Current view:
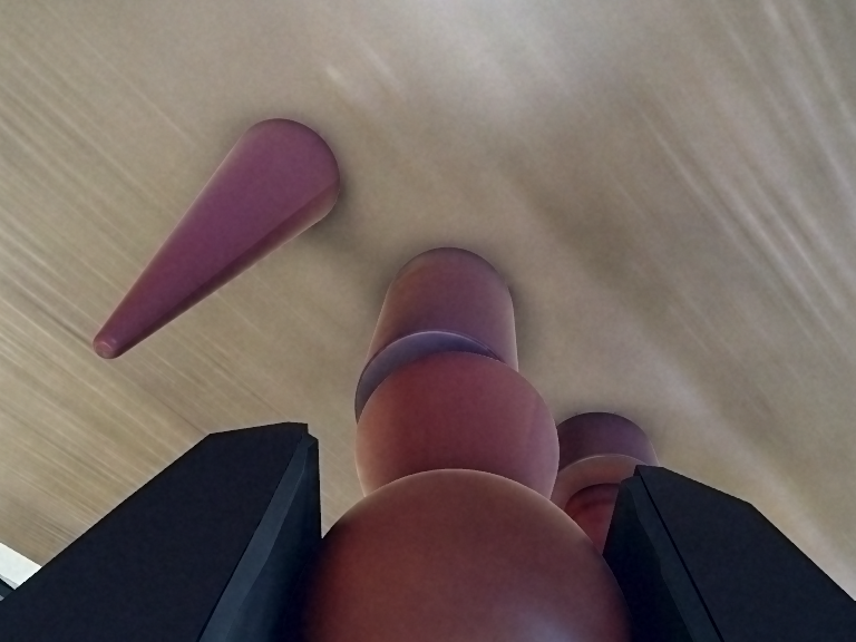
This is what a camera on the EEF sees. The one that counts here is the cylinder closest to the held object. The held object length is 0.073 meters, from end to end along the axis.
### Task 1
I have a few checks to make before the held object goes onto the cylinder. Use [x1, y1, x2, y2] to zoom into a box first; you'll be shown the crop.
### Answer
[220, 192, 670, 642]
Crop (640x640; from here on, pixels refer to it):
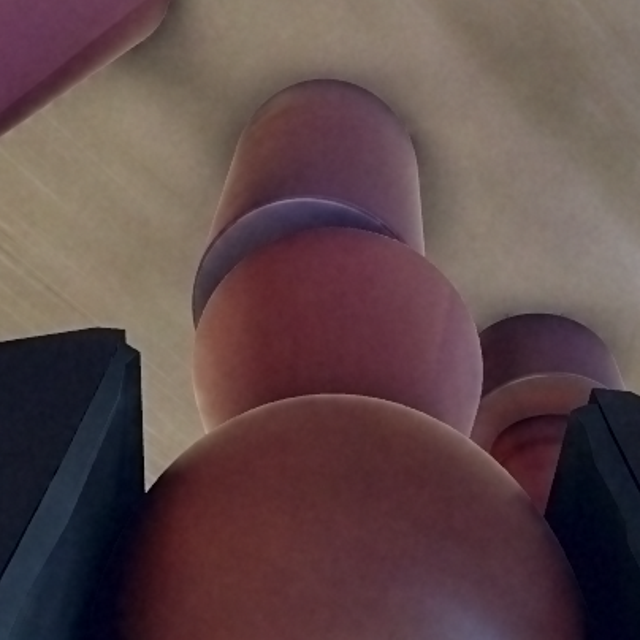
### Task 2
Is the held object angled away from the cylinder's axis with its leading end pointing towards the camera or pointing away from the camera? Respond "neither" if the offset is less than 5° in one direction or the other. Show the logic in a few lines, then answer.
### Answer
If it were straight, the held object would be seen about 43° from end-on
It's seen about 18° from end-on
Its tail end leans 43 - 18 = 25° towards the camera, so its leading end points away from the camera
=> away
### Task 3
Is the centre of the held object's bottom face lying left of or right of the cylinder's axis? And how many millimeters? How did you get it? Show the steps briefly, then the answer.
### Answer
Leading end at (335, 370), cylinder at (309, 321)
Gap along the axis ≈ 9.7 mm
Pushed straight on, it lands at (338, 322)
Its miss has a component of 29.5 px right
Scale that way ≈ 6.94 px/mm
Offset = 29.5 / 6.94 = 4.3 mm
=> right, 4.3 mm
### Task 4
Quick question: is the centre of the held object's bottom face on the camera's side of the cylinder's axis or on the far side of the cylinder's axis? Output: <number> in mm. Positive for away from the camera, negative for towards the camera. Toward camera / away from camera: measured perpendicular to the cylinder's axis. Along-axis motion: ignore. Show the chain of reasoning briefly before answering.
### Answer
Leading end at (335, 370), cylinder at (309, 321)
Gap along the axis ≈ 9.7 mm
Pushed straight on, it lands at (338, 322)
Its miss has a component of 2.2 px towards the camera
Scale that way ≈ 5.37 px/mm
Offset = 2.2 / 5.37 = 0.4 mm
=> -0.4
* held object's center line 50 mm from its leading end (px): (323, 591)
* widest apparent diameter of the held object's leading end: 290 px
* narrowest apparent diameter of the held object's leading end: 279 px
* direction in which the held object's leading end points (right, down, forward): [0.07, -0.09, 0.99]
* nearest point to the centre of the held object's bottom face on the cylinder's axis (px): (303, 369)
